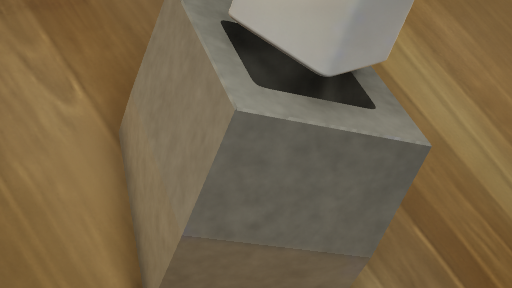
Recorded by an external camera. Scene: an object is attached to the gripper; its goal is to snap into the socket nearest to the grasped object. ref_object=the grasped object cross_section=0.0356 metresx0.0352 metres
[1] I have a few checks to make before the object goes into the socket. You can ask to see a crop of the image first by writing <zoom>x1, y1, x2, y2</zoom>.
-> <zoom>170, 0, 430, 260</zoom>
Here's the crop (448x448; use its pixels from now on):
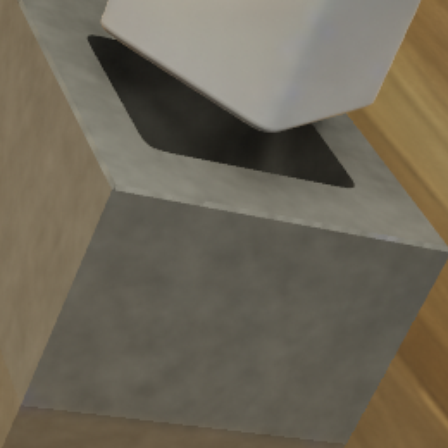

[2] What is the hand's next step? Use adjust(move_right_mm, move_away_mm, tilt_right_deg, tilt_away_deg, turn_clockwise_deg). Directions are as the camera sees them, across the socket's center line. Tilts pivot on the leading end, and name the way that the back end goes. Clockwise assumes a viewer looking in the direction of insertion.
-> adjust(-0.2, 0.2, 1, 0, 35)

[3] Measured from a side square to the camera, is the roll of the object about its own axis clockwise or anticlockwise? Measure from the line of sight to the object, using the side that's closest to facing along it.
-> Clockwise
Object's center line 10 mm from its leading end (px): (260, 15)
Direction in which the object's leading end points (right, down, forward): [-0.34, 0.83, 0.45]
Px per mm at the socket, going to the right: 6.1
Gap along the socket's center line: 7.6 mm
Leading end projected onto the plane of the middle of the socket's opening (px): (219, 110)
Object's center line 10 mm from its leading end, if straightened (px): (261, 15)
